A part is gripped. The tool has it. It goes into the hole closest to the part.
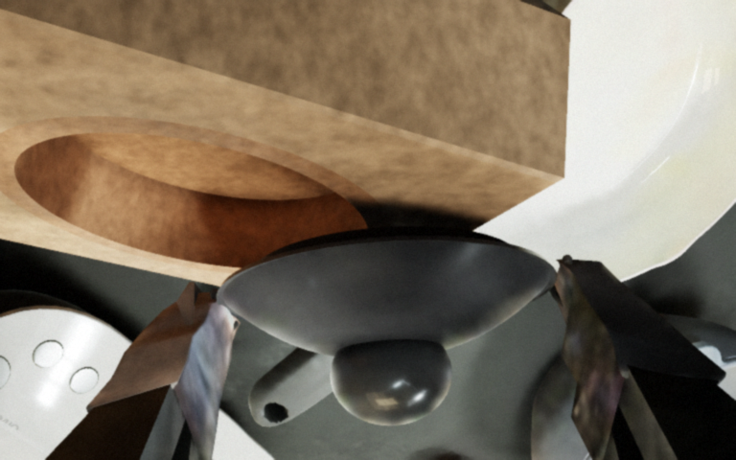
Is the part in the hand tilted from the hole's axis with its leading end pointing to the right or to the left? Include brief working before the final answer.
Leading end at (385, 272)
20 mm back along its center line: (392, 384)
If it were straight, that would be at (371, 384)
The difference has a component of 20.5 px to the right
At about 5.85 px/mm, that's 20.5 / 5.85 = 3.5 mm
Its tail end leans asin(3.5 / 20) = 10° that way, so its leading end points to the left
Final answer: left

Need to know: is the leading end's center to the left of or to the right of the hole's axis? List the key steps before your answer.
Leading end at (385, 272), hole at (196, 213)
Gap along the axis ≈ 5.7 mm
Pushed straight in, it lands at (388, 242)
Its miss has a component of 194.1 px to the right
Scale that way ≈ 5.61 px/mm
Offset = 194.1 / 5.61 = 34.6 mm
Final answer: right
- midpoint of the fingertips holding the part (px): (387, 288)
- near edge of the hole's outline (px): (184, 139)
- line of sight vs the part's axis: 73°
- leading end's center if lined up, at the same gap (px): (190, 243)
